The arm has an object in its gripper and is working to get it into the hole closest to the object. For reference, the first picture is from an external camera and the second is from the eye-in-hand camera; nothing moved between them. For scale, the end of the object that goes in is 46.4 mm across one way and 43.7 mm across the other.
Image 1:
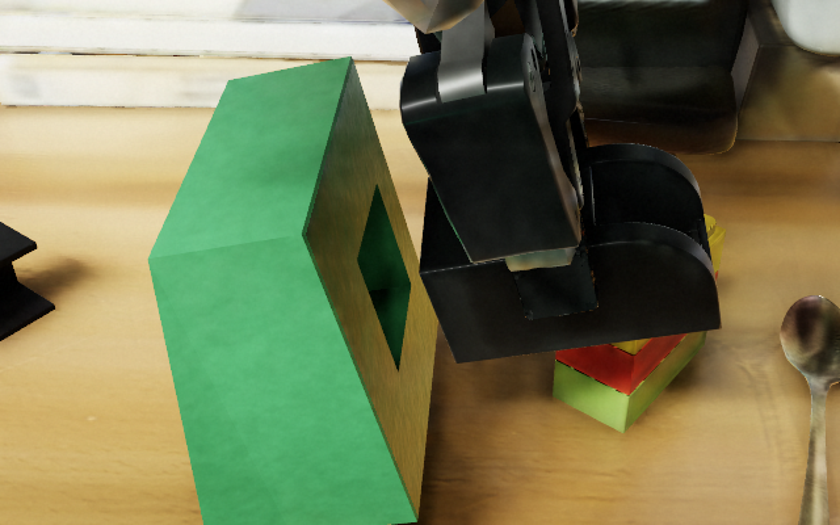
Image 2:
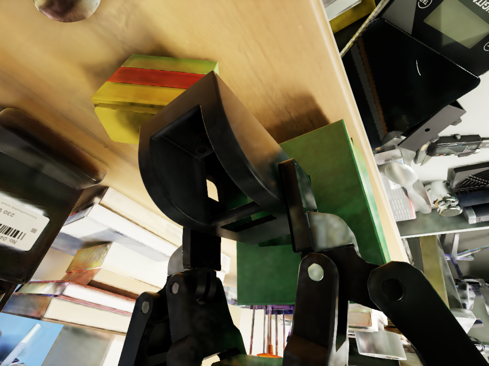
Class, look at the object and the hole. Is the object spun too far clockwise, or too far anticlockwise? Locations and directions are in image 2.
anticlockwise
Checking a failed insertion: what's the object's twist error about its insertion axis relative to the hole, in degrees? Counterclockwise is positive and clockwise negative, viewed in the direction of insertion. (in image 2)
10°
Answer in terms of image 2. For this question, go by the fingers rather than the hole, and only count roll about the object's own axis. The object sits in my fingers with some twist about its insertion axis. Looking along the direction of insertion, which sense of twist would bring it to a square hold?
Clockwise
